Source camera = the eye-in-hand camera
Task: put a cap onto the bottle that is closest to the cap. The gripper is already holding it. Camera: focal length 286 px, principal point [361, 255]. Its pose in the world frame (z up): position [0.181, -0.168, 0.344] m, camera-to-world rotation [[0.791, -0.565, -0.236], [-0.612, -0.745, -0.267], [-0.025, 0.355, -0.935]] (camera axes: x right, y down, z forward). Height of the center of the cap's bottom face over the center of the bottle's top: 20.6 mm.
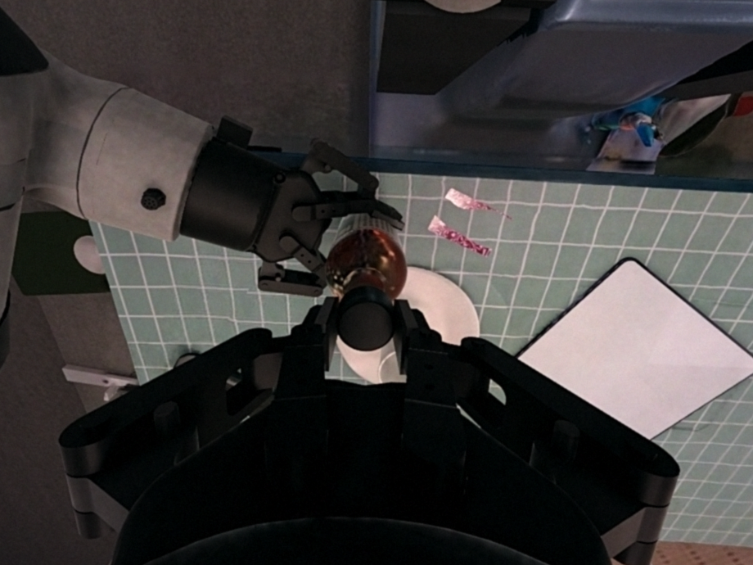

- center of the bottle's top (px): [365, 300]
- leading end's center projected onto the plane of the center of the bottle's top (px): [366, 293]
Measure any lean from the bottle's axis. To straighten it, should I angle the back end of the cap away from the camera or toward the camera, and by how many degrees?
Away from the camera, 4 degrees
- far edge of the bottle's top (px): [364, 317]
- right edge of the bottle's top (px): [385, 300]
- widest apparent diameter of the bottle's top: 40 px
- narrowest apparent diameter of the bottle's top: 35 px
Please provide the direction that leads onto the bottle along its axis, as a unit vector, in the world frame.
[0.00, 0.00, -1.00]
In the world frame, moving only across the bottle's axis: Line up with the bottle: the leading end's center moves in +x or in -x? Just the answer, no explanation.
-x
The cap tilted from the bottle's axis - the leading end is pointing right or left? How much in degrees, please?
0°
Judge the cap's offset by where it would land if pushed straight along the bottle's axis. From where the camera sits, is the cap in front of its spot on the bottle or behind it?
in front
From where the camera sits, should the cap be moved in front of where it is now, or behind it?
behind
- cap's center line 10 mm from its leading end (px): [365, 320]
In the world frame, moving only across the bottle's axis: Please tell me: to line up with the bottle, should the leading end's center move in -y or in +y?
-y
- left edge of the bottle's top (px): [345, 299]
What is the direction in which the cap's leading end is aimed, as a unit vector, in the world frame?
[-0.04, -0.04, -1.00]
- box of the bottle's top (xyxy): [345, 282, 385, 317]
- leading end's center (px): [365, 311]
